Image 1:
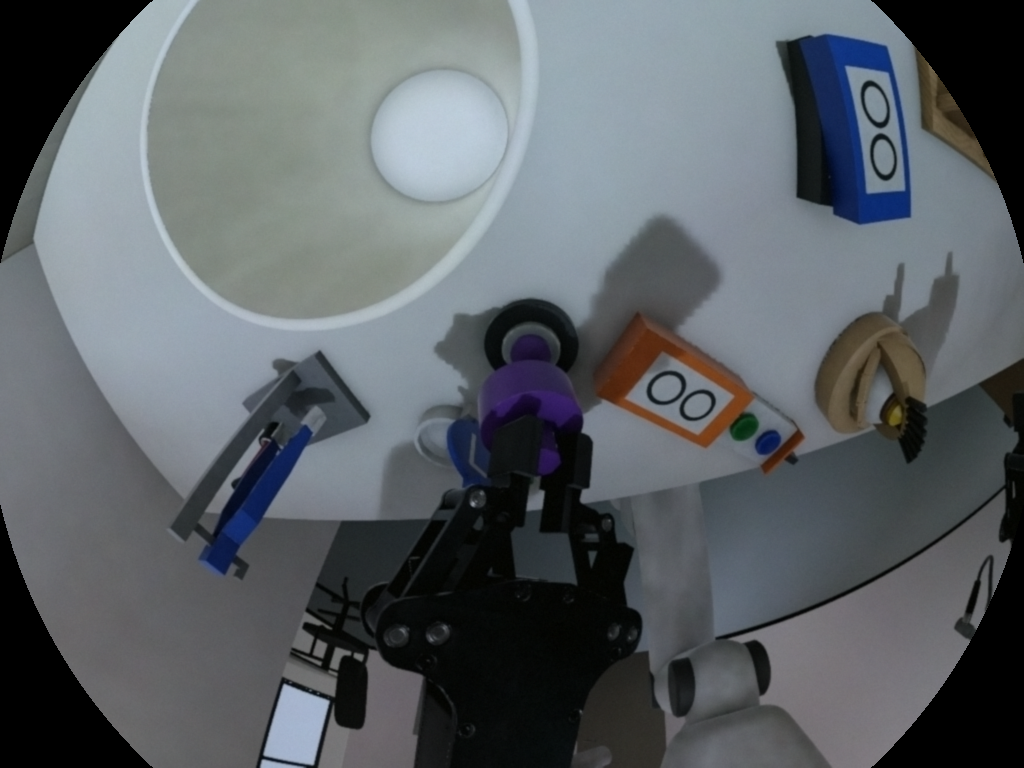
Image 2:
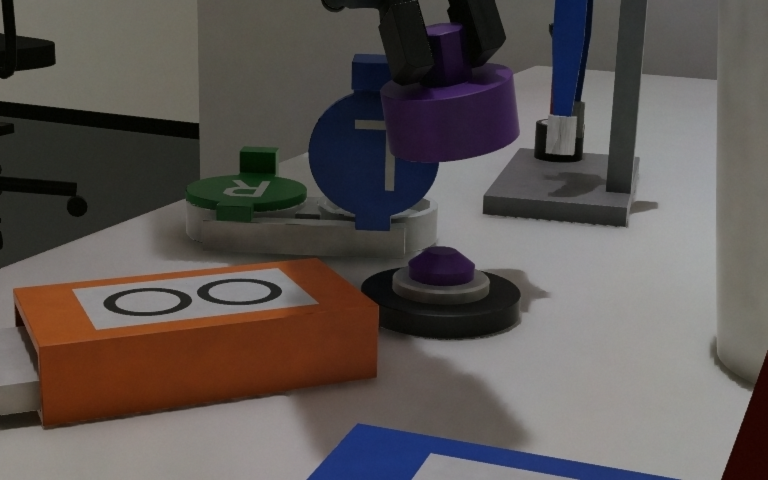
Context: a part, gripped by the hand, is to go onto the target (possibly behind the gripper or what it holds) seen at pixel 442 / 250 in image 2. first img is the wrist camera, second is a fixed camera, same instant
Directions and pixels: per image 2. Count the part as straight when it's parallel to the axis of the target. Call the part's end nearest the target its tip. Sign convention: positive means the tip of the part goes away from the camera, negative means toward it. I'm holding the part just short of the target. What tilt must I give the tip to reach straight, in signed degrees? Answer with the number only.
-6
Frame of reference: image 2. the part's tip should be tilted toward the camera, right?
yes
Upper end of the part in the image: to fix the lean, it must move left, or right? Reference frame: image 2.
right
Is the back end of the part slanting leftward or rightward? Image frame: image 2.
It slants leftward.
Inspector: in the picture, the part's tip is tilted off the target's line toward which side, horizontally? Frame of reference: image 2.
Right
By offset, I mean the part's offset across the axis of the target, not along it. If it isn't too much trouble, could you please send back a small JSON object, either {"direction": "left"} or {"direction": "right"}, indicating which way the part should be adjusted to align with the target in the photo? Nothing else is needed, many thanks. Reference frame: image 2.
{"direction": "left"}
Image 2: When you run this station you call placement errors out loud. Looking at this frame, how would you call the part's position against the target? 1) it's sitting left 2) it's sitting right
2
